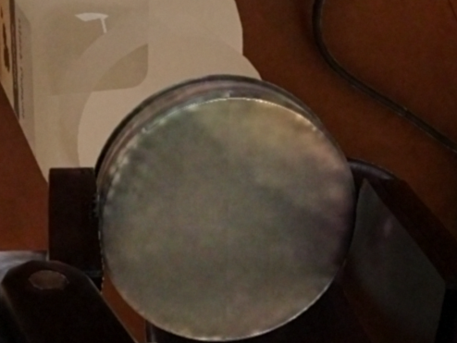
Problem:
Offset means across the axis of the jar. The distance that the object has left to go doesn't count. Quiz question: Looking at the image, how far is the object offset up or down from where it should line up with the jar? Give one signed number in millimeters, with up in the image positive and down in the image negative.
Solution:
-4.7 mm

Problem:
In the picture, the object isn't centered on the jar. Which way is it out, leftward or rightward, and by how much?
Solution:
Rightward, 1.1 mm

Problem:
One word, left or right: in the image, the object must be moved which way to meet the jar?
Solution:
left

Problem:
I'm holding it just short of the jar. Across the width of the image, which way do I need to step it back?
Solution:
To the left.

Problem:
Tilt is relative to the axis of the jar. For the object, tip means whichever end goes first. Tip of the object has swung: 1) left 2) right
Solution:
2

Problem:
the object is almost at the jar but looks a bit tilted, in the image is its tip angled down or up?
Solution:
its tip is angled down.

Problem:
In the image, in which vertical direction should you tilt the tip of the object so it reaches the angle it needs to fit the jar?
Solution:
Up
